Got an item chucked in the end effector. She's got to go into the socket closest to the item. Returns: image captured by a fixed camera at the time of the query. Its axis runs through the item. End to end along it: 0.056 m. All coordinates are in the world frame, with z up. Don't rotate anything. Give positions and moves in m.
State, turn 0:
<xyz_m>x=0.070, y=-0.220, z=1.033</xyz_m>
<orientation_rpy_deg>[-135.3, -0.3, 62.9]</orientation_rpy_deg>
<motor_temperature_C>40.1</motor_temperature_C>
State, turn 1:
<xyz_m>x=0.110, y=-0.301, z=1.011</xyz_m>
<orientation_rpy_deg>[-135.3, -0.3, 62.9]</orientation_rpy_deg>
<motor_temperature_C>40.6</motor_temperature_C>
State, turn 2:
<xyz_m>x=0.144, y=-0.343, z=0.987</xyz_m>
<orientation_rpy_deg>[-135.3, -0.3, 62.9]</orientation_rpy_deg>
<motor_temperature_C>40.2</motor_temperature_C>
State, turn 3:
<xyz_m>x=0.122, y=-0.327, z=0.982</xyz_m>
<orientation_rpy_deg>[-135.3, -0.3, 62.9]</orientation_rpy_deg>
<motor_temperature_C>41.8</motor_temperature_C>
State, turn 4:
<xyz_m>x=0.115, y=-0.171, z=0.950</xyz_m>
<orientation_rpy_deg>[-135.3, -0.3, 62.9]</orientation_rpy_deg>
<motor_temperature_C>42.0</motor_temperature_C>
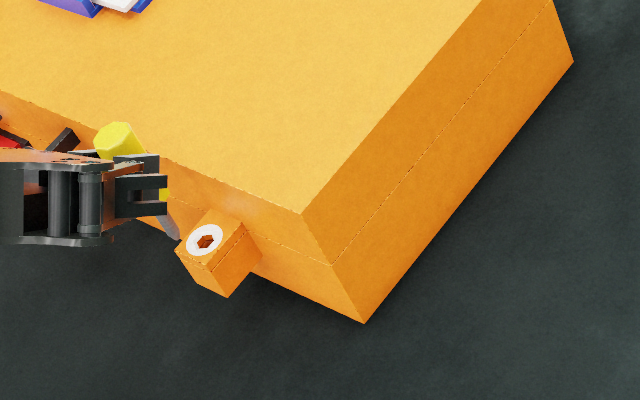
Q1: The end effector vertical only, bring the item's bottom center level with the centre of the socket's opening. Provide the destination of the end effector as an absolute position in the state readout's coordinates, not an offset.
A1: x=0.115, y=-0.171, z=0.943
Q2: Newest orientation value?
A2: [-135.3, -0.3, 62.9]
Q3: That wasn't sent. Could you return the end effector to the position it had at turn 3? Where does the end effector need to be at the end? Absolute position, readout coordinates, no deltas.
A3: x=0.122, y=-0.327, z=0.982
